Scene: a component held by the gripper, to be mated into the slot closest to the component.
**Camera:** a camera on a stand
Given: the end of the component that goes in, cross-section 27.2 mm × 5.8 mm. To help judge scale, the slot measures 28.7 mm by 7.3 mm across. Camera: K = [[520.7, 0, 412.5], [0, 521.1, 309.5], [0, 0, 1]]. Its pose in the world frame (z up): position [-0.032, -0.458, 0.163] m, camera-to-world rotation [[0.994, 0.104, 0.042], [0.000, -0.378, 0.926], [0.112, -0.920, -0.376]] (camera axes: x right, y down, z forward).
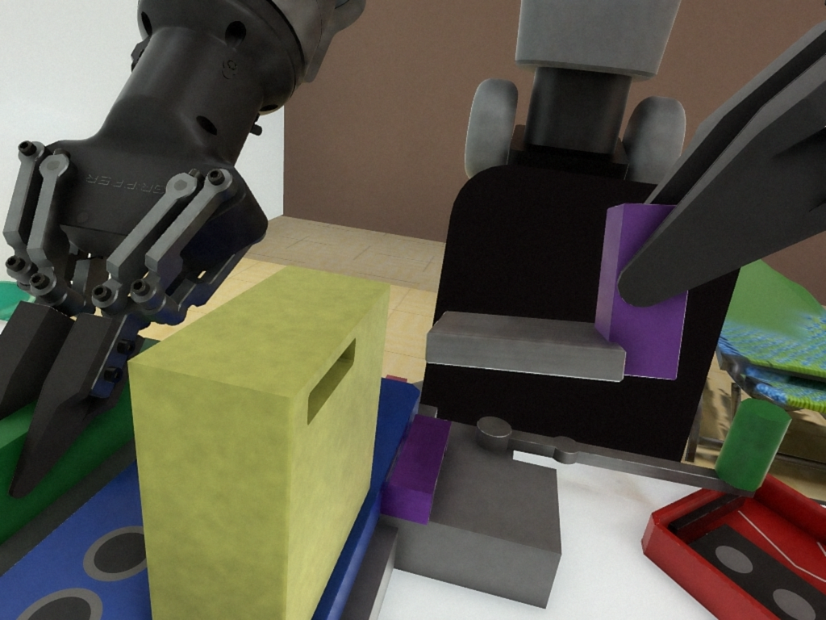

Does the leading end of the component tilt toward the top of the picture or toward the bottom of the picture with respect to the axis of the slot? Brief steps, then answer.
Leading end at (435, 333)
30 mm back along its center line: (588, 347)
If it were straight, that would be at (586, 362)
The difference has a component of 15.5 px toward the top of the picture
At about 5.13 px/mm, that's 15.5 / 5.13 = 3.0 mm
Its tail end leans asin(3.0 / 30) = 6° that way, so its leading end points toward the bottom of the picture
Answer: Down

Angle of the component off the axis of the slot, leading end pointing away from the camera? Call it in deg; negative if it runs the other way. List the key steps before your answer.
Leading end at (435, 333)
30 mm back along its center line: (588, 347)
If it were straight, that would be at (586, 362)
The difference has a component of 0.7 px nearer to the camera
At about 1.01 px/mm, that's 0.7 / 1.01 = 0.7 mm
Its tail end leans asin(0.7 / 30) = 1° that way, so its leading end points further from the camera
Answer: 1

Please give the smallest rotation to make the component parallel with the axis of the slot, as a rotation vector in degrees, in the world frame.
[1, 6, -2]

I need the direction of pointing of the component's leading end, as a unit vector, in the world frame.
[-0.98, 0.19, -0.10]

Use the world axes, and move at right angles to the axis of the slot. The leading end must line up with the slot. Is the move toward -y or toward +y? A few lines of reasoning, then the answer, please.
Move toward the bottom of the picture ≈ 13.1 mm, along [-0.10, -0.46, -0.88]
Move further from the camera ≈ 4.5 mm, along [0.19, 0.86, -0.47]
y: 13.1 × -0.46 + 4.5 × 0.86 = -2.2 mm
Answer: -y

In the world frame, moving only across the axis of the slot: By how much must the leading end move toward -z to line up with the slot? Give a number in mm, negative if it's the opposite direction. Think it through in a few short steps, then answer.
Move toward the bottom of the picture ≈ 13.1 mm, along [-0.10, -0.46, -0.88]
Move further from the camera ≈ 4.5 mm, along [0.19, 0.86, -0.47]
z: 13.1 × -0.88 + 4.5 × -0.47 = -13.6 mm
Answer: 13.6

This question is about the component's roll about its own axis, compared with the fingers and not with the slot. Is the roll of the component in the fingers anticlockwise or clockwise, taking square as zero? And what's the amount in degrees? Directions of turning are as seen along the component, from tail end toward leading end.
Clockwise, 7°

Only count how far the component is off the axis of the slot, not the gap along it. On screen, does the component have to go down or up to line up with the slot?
Down

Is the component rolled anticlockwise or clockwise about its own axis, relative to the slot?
Clockwise

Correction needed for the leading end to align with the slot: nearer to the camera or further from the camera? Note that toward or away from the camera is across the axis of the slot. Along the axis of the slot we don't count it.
Further

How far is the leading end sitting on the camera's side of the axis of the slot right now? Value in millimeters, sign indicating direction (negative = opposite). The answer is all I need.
4.5

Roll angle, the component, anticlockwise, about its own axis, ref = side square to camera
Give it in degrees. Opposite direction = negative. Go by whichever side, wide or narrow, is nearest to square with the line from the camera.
11
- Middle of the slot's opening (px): (334, 377)
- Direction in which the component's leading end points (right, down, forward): [-0.98, -0.08, 0.17]
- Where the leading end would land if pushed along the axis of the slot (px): (341, 315)
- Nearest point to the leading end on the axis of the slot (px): (425, 396)
